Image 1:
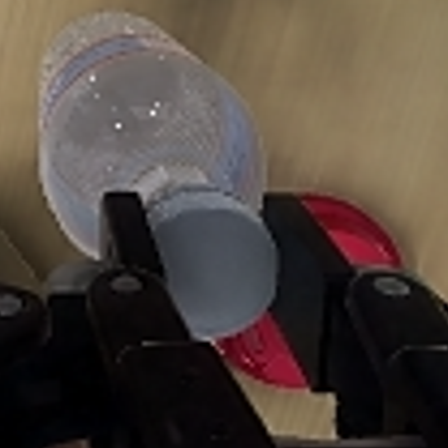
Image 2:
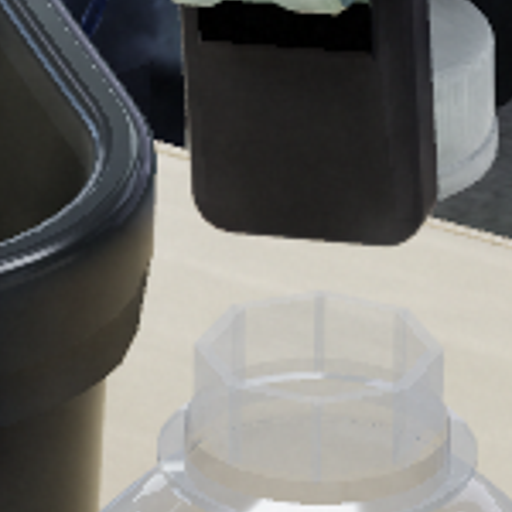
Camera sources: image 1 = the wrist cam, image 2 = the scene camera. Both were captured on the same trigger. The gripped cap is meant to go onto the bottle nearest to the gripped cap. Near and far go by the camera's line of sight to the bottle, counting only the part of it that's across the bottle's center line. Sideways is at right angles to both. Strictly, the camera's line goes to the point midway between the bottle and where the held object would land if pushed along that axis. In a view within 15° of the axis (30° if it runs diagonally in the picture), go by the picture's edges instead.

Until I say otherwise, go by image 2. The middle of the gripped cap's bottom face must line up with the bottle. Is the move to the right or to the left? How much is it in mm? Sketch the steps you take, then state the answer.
Leading end at (341, 145), bottle at (318, 346)
Gap along the axis ≈ 21.4 mm
Pushed straight on, it lands at (337, 348)
Its miss has a component of 19.0 px to the right
Scale that way ≈ 10.55 px/mm
Offset = 19.0 / 10.55 = 1.8 mm
So: left, 1.8 mm
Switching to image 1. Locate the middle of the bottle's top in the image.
(179, 222)
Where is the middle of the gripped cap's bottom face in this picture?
(196, 250)
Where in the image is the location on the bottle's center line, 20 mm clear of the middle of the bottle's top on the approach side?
(196, 256)
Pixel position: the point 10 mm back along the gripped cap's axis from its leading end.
(206, 269)
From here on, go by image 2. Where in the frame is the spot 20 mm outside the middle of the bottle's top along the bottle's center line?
(321, 156)
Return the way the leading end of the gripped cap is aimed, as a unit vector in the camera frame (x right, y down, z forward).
[-0.01, 0.88, 0.47]
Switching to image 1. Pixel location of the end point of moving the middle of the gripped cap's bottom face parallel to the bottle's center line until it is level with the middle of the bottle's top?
(179, 214)
